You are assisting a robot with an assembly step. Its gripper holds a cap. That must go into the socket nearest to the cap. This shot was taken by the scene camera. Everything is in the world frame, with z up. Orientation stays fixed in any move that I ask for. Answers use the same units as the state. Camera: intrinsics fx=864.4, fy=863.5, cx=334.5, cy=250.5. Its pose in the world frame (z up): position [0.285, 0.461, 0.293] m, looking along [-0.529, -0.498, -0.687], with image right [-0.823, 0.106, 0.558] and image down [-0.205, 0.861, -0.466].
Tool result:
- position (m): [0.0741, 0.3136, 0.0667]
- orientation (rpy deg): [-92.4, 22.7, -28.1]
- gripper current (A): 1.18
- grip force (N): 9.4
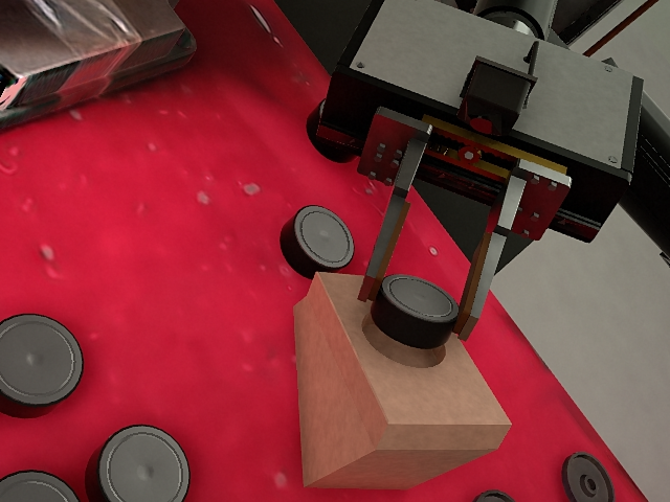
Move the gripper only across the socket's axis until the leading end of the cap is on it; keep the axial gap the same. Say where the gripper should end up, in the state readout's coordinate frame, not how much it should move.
[0.0739, 0.3141, 0.0670]

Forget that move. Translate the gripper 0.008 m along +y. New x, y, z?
[0.0741, 0.3216, 0.0667]

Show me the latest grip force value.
9.4 N
